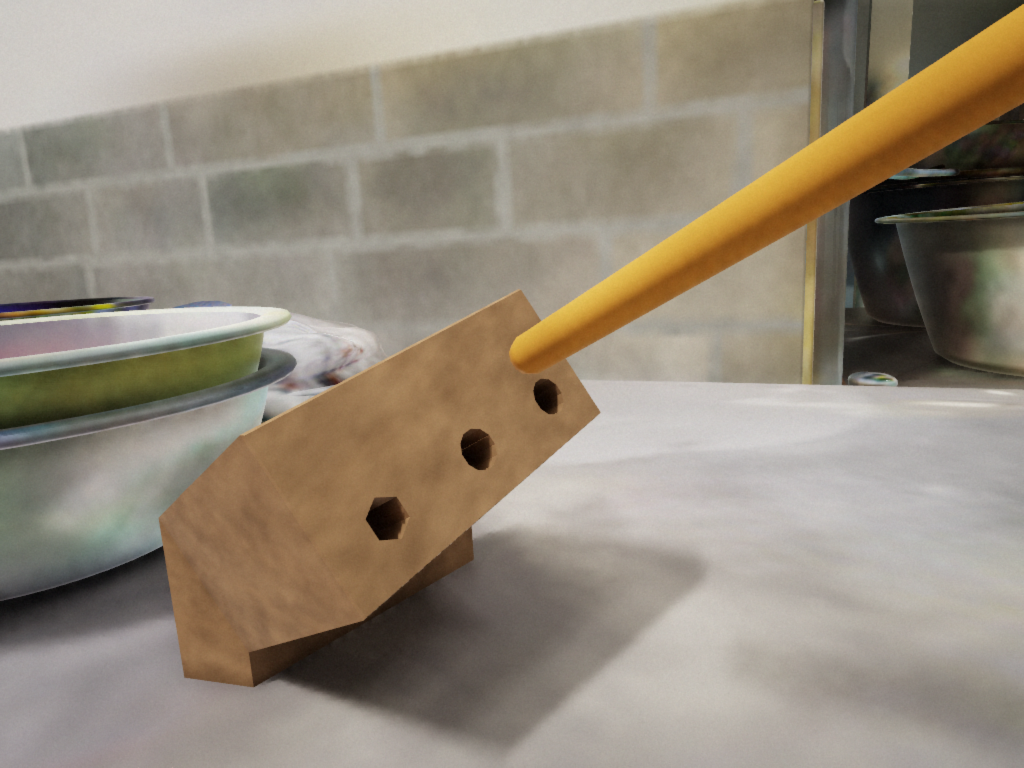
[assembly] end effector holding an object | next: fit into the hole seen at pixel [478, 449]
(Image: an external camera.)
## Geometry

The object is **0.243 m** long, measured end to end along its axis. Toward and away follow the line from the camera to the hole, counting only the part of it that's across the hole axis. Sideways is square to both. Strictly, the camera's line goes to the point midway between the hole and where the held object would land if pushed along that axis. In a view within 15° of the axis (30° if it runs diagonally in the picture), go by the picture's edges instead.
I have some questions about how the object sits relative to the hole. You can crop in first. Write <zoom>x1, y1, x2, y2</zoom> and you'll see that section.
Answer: <zoom>330, 170, 670, 510</zoom>
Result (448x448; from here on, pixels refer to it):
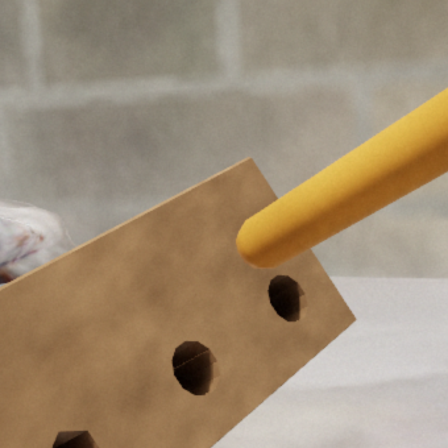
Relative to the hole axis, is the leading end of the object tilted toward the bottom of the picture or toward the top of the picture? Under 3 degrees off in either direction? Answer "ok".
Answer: ok
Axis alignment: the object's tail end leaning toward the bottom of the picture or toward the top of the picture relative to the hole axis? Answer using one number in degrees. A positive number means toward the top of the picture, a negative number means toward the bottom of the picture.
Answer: -1
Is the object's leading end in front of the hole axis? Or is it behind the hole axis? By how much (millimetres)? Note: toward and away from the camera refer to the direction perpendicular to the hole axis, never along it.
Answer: 3 mm in front
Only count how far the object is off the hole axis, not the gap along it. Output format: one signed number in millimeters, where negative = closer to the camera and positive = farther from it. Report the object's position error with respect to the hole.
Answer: -3
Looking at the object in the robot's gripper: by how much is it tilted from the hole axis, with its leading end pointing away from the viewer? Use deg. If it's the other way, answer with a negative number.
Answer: 1
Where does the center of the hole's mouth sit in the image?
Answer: [196, 368]
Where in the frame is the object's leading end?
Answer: [253, 248]
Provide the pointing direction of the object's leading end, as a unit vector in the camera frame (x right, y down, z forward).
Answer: [-0.60, 0.34, 0.72]
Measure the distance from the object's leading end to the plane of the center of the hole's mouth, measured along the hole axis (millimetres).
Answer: 23
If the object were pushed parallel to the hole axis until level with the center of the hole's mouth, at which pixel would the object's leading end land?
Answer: [148, 316]
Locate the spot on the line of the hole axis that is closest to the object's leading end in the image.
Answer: [307, 308]
